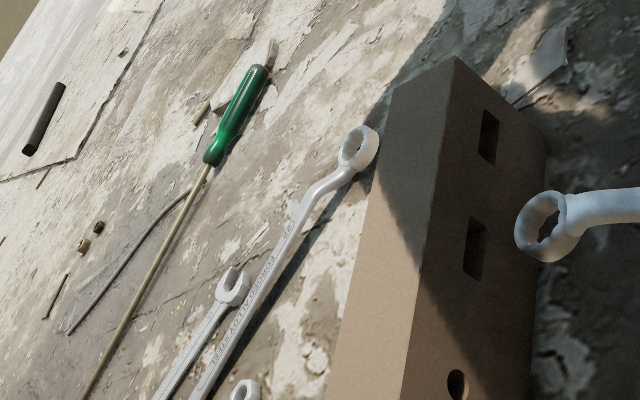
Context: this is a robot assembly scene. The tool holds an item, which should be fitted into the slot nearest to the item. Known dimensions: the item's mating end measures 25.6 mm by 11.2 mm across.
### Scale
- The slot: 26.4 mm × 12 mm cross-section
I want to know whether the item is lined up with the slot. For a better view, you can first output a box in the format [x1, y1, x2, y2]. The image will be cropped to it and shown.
[350, 100, 640, 390]
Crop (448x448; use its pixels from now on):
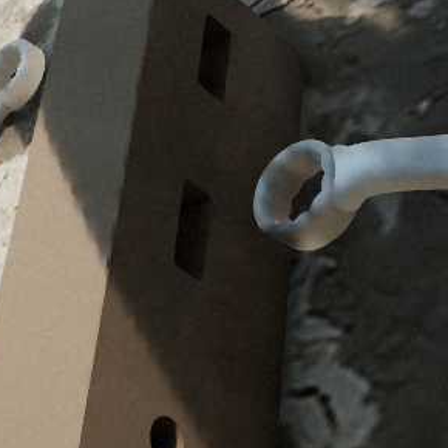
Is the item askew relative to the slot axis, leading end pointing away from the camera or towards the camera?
Away
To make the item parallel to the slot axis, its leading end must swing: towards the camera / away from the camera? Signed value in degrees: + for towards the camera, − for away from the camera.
+2.9
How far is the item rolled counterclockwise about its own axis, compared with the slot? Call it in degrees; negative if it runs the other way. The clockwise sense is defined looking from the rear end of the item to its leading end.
+1.7
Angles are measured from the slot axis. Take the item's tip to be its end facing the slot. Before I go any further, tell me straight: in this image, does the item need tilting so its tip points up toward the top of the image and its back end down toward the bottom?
Yes
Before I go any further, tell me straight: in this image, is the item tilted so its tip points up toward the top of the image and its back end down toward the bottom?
No
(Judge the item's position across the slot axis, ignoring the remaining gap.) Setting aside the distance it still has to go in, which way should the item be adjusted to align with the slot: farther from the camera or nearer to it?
Nearer
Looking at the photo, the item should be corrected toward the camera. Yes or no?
Yes
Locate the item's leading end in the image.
(265, 213)
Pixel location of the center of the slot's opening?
(193, 229)
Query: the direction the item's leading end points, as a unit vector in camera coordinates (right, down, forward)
[-0.56, 0.38, 0.73]
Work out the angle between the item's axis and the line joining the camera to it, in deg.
55.2
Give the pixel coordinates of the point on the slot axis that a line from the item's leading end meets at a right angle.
(259, 210)
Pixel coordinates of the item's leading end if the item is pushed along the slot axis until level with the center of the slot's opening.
(199, 232)
